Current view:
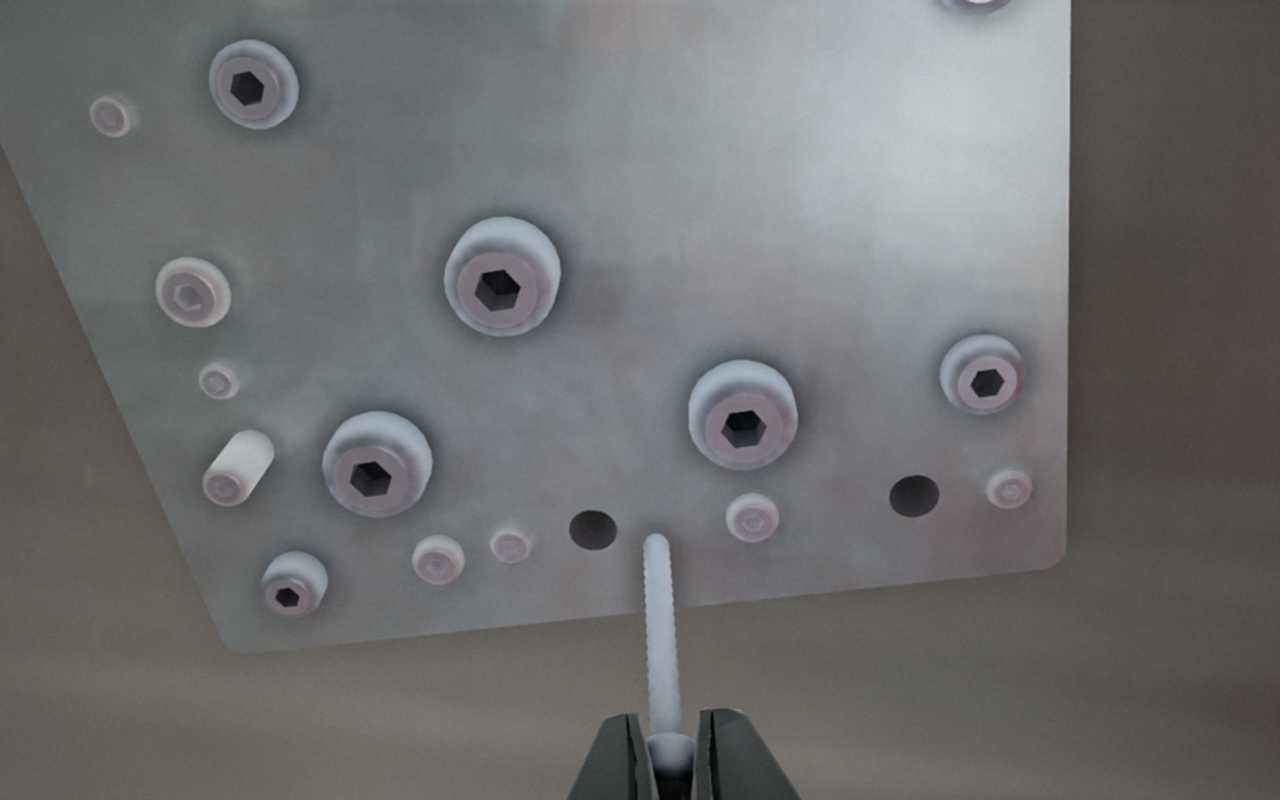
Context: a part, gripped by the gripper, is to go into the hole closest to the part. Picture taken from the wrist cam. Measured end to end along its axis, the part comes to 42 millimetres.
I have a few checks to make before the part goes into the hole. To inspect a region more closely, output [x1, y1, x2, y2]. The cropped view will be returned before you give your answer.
[510, 460, 810, 760]
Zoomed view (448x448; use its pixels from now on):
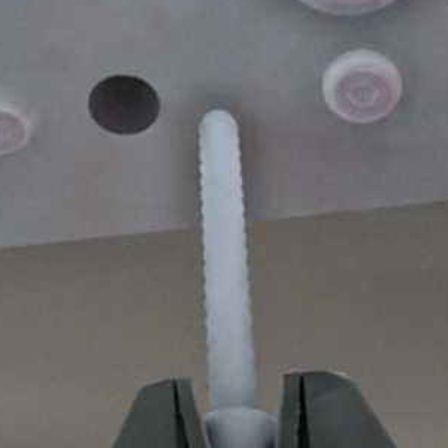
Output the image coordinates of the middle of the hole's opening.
(124, 105)
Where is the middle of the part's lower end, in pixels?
(218, 123)
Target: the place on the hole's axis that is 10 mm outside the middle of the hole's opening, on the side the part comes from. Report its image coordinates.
(114, 175)
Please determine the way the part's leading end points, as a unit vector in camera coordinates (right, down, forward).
[-0.02, -0.44, 0.90]
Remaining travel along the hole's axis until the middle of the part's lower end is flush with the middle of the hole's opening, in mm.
2.0 mm
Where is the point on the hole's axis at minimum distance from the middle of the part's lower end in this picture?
(122, 118)
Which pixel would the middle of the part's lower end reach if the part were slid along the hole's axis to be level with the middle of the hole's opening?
(218, 109)
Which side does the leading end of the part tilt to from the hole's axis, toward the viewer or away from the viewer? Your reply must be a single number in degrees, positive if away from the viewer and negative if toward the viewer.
1.5
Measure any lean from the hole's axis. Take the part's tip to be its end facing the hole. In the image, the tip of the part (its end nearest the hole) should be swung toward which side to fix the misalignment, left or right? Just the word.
right
